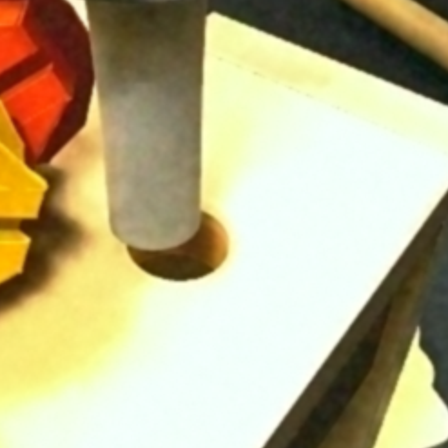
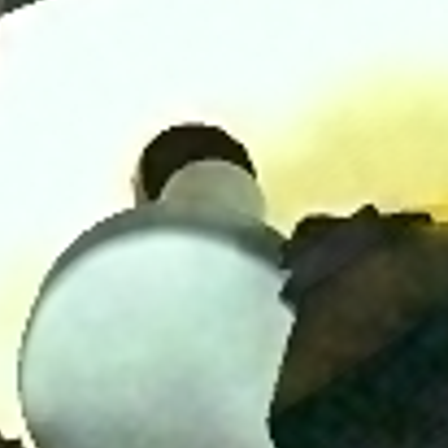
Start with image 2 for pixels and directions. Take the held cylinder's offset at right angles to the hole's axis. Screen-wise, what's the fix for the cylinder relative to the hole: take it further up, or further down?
Take it further up on the screen.
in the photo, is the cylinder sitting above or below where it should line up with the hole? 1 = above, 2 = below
2
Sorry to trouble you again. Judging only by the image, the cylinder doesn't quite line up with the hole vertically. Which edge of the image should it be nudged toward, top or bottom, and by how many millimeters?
Top, 2.7 mm
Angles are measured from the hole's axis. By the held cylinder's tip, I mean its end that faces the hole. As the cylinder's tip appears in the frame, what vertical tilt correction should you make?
Tip tilted down
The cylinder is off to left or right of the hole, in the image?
Right
